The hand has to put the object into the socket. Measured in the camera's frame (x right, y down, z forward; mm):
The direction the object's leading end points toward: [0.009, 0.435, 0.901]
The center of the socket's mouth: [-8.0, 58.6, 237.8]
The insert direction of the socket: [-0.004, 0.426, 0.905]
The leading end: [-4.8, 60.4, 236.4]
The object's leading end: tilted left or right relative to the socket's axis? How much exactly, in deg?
right, 1°
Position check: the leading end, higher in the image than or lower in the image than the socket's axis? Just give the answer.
lower
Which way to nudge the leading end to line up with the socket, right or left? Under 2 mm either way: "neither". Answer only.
left
